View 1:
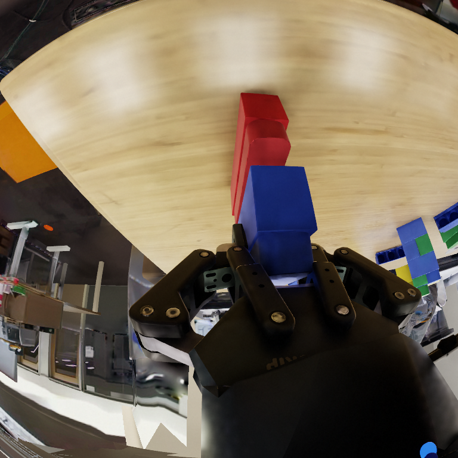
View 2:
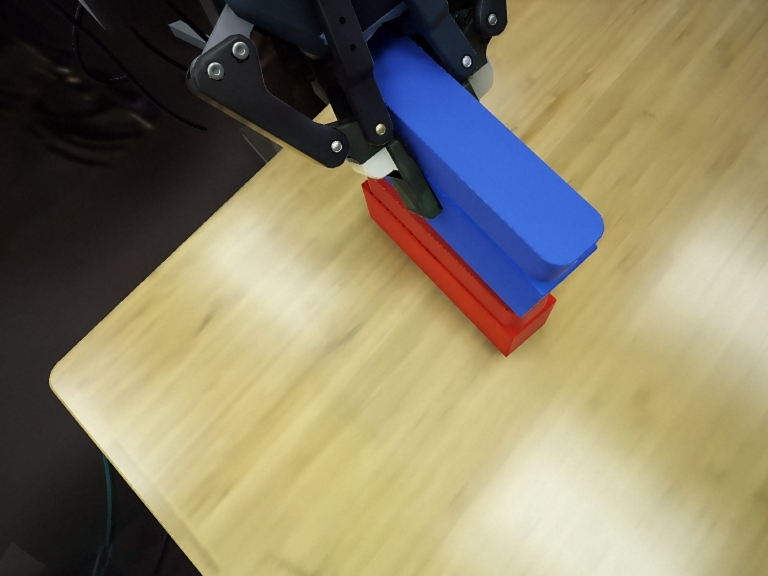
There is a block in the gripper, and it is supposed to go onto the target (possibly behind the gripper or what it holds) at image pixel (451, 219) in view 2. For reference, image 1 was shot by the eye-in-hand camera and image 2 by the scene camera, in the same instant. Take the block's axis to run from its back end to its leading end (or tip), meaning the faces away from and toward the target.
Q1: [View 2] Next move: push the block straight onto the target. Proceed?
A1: Not yet. Tilt the block's back end 6° left and 6° to the far side, pivoting on its leading end. Then push it straight on.
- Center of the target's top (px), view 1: [257, 196]
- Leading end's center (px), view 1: [259, 212]
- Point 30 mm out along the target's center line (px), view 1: [261, 228]
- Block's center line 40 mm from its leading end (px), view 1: [264, 262]
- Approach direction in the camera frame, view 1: [-0.05, -0.88, 0.48]
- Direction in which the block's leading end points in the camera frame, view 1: [-0.05, -0.94, 0.34]
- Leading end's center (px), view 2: [451, 202]
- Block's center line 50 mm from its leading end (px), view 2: [464, 147]
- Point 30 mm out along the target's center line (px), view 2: [451, 186]
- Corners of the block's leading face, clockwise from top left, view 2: [344, 136], [390, 101], [568, 275], [520, 318]
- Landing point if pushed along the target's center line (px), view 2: [451, 219]
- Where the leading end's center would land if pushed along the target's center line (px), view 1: [257, 196]
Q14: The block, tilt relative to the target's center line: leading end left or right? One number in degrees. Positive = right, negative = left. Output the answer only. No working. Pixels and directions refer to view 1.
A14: 1
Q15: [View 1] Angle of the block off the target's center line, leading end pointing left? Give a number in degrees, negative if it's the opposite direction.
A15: -1
